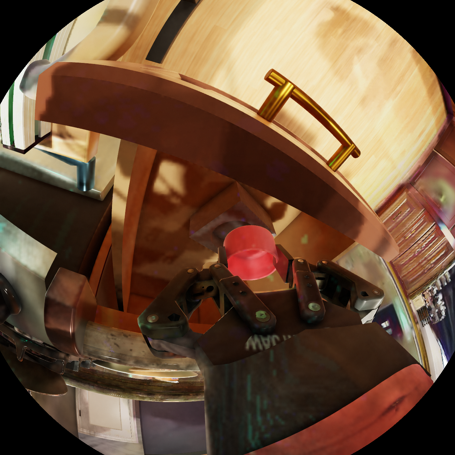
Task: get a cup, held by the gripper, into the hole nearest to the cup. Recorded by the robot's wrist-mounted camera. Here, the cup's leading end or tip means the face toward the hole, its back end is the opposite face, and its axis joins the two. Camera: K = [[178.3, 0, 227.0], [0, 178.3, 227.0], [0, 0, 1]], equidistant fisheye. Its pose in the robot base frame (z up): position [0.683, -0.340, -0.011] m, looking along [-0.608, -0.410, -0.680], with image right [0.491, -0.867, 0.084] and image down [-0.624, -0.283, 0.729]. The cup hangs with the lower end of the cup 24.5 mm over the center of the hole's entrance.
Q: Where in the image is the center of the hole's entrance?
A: (233, 236)
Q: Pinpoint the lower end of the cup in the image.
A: (248, 242)
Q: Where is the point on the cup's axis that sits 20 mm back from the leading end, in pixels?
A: (250, 257)
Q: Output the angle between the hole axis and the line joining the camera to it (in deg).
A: 50.4
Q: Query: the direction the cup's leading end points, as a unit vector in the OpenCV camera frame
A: [0.01, -0.69, 0.72]
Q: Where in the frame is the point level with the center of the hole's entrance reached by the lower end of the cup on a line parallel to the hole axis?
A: (245, 225)
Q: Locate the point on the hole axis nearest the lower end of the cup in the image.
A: (235, 253)
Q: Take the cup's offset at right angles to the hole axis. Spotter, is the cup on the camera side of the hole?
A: Yes
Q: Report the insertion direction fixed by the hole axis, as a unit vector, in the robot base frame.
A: [0.00, 0.00, -1.00]
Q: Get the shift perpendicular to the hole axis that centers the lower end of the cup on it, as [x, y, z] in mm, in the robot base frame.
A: [-23.4, 1.6, 0.0]
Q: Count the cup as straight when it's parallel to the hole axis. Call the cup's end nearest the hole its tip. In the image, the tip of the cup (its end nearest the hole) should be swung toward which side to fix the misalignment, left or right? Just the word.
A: left
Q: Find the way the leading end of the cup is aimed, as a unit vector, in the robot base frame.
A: [0.00, -0.11, -0.99]
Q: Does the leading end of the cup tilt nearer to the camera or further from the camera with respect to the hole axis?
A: Further
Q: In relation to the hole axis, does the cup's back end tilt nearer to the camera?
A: Yes
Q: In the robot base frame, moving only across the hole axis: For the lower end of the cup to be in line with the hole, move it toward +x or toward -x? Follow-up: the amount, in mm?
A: 23 mm -x
